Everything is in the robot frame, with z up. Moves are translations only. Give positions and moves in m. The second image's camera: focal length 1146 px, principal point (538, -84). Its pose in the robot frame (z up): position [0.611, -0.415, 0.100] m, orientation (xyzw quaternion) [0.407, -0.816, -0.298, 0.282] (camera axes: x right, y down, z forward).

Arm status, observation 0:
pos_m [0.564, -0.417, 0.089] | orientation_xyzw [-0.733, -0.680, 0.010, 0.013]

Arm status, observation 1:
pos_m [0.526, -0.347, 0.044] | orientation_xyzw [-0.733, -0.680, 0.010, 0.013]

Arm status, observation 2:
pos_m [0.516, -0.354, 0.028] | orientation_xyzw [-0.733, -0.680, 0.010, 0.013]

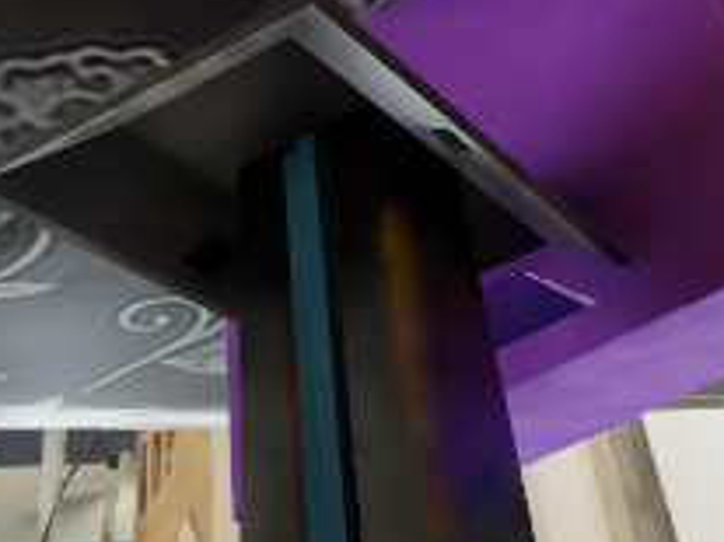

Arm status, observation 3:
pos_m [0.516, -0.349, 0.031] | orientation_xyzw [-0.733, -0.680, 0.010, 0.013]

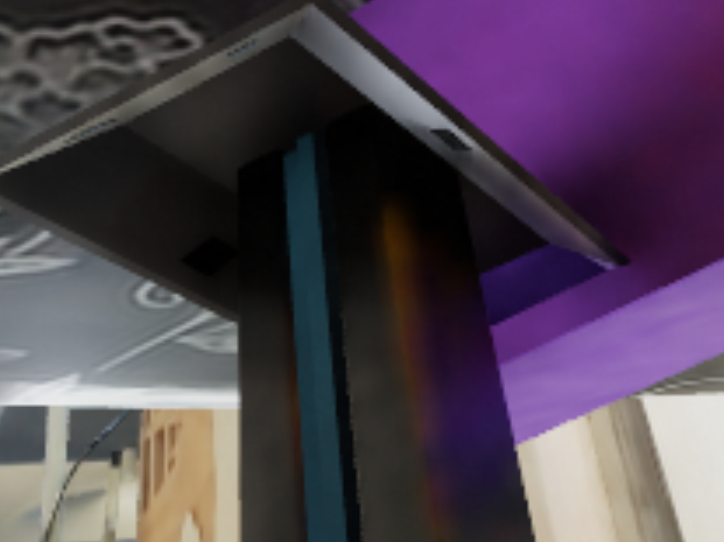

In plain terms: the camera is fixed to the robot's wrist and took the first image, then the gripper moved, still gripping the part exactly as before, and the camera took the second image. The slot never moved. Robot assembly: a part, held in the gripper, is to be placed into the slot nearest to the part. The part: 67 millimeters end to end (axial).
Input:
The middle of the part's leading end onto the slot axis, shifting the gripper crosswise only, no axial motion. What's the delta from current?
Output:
[0.000, 0.001, -0.001]

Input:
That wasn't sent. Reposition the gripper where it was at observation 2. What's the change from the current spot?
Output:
[0.000, -0.005, -0.003]
